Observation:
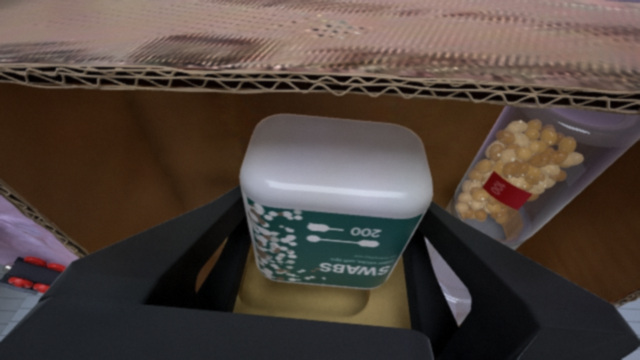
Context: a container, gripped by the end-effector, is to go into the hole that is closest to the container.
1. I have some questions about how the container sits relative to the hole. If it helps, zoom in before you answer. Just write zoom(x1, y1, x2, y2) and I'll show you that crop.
zoom(150, 90, 420, 360)
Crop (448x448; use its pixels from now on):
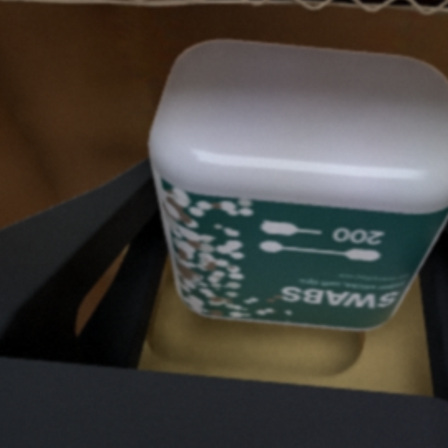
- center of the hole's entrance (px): [257, 298]
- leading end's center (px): [289, 256]
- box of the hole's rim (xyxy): [143, 232, 365, 376]
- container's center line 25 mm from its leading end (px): [297, 207]
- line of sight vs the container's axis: 30°
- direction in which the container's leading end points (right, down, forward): [-0.07, 0.66, 0.75]
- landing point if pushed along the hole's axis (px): [288, 273]

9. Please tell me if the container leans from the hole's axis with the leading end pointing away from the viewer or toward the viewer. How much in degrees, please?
toward, 1°

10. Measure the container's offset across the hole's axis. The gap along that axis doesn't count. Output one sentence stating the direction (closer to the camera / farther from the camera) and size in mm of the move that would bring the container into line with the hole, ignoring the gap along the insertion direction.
Move it 7.6 mm closer to the camera.

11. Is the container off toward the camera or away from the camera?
away from the camera

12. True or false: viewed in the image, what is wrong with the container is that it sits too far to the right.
True

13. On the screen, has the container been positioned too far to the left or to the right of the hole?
It has been positioned too far to the right.

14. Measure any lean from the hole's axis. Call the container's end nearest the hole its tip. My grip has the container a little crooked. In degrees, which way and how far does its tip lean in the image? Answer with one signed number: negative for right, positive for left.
3°

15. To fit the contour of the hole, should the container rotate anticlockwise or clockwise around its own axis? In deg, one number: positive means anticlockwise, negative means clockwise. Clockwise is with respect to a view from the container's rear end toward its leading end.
-1

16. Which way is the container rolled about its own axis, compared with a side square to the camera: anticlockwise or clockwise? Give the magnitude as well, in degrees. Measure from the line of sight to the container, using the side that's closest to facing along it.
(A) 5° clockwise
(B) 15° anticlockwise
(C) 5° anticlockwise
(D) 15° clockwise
C
